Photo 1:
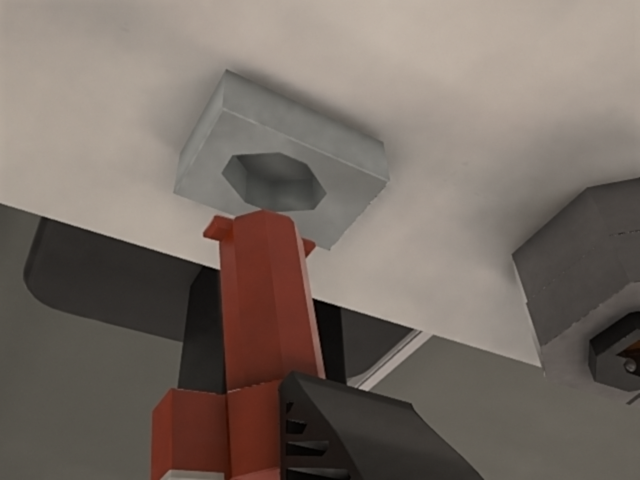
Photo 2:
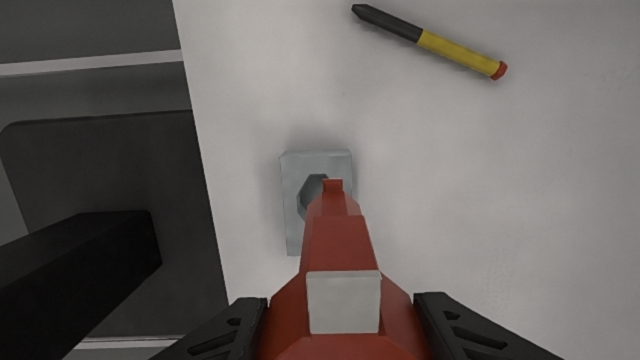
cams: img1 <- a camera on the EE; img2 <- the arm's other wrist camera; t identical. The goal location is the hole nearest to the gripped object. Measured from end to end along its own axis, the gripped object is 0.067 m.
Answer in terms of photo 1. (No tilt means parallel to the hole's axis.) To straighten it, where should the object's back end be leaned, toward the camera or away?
It should be leaned toward the camera.
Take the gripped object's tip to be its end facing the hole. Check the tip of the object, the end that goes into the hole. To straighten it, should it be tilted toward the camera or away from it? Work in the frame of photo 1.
Away from it
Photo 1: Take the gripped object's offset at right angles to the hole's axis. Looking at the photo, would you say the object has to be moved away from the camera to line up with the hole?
Yes
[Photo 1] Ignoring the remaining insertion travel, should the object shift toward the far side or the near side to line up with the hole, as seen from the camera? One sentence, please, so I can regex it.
It should shift toward the far side.
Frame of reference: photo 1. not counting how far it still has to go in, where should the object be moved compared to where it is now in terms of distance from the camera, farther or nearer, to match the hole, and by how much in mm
farther, 9.8 mm
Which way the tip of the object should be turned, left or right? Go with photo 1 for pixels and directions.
It should be turned to the right.
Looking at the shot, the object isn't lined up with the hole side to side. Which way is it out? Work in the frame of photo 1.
Left
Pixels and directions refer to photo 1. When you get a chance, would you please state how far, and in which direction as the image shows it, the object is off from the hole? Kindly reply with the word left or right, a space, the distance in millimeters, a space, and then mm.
left 3.9 mm
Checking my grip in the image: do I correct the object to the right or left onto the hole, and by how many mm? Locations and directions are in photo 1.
Right, 3.9 mm
